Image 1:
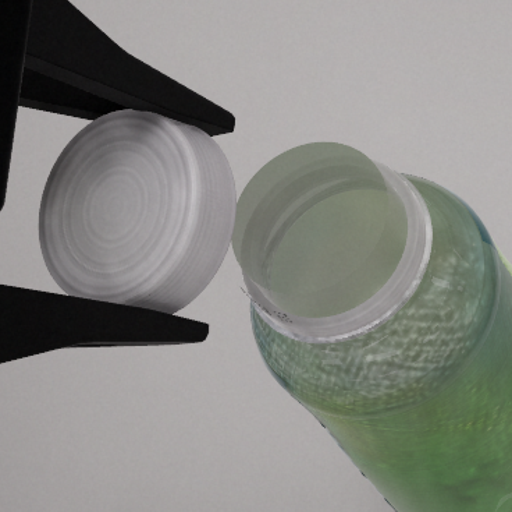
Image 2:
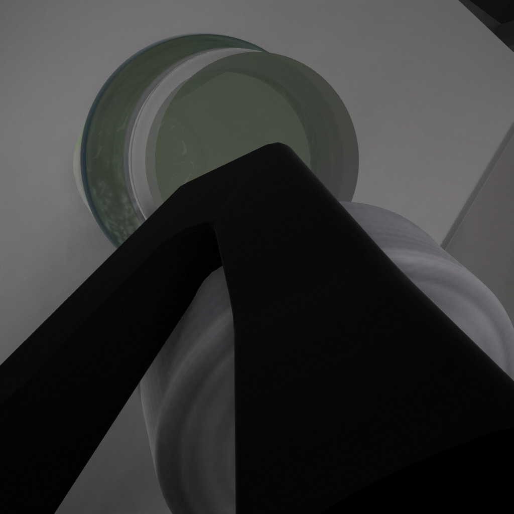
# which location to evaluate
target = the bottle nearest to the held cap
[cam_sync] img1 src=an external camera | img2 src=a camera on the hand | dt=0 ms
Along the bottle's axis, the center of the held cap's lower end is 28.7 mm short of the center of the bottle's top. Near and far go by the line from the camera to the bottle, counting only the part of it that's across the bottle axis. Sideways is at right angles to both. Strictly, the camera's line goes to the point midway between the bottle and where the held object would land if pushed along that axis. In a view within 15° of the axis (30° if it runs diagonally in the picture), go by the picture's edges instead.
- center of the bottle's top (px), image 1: (308, 217)
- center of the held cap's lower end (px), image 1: (155, 221)
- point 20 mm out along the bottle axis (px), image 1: (271, 173)
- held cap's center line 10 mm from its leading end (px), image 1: (123, 209)
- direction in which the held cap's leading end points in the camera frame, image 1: [0.56, 0.23, 0.80]
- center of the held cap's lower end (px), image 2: (308, 359)
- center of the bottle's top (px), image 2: (262, 162)
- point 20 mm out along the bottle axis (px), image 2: (309, 161)
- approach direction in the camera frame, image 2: [-0.30, -0.14, 0.95]
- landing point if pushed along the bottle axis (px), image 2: (242, 306)
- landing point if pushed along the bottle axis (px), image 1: (212, 282)

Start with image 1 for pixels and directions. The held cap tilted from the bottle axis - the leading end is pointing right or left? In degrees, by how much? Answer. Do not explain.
right, 18°

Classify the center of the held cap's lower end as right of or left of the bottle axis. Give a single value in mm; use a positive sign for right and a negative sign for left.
-23.4
